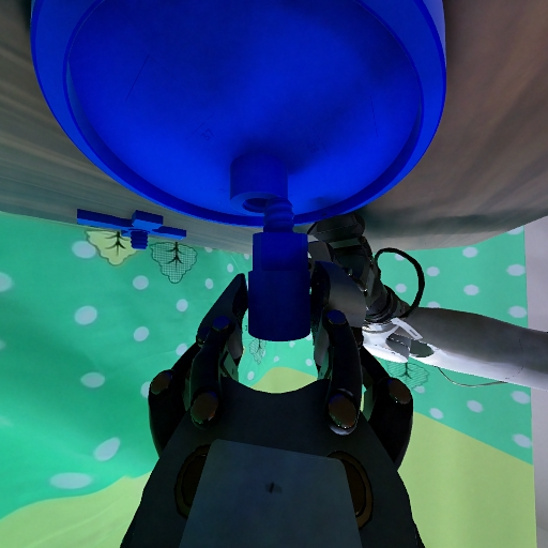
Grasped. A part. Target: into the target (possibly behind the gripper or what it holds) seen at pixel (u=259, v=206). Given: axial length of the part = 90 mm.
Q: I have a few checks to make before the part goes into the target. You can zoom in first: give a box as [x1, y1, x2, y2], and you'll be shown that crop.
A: [220, 140, 390, 310]
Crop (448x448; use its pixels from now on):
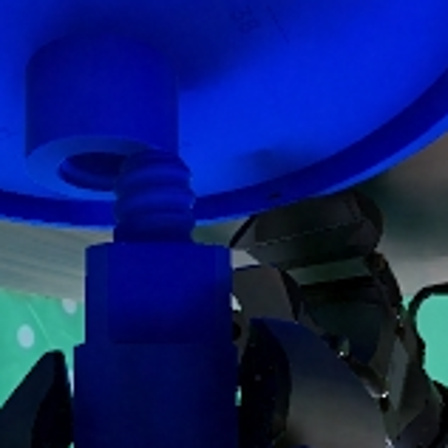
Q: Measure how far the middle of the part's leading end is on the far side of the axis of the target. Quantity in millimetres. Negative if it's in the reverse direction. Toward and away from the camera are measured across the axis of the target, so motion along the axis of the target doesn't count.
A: -8.9
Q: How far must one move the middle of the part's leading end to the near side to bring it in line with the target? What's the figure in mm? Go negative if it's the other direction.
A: -8.9
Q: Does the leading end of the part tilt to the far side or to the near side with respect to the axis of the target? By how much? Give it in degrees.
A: 1° to the near side
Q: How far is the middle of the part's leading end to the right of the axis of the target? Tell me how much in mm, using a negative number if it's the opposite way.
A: 13.8
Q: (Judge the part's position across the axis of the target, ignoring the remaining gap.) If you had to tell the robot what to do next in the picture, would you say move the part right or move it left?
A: I'd say move it left.
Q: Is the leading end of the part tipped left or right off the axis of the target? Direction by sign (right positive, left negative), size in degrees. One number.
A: 0
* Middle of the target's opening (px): (103, 174)
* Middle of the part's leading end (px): (153, 163)
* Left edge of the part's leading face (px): (120, 163)
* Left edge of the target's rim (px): (57, 173)
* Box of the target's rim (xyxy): [58, 153, 148, 191]
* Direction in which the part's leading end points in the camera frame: [0.00, -1.00, 0.02]
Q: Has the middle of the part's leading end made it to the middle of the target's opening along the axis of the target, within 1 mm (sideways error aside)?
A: Yes
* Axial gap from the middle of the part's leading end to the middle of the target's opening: 0.7 mm
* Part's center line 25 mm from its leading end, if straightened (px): (153, 255)
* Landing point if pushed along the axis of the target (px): (153, 161)
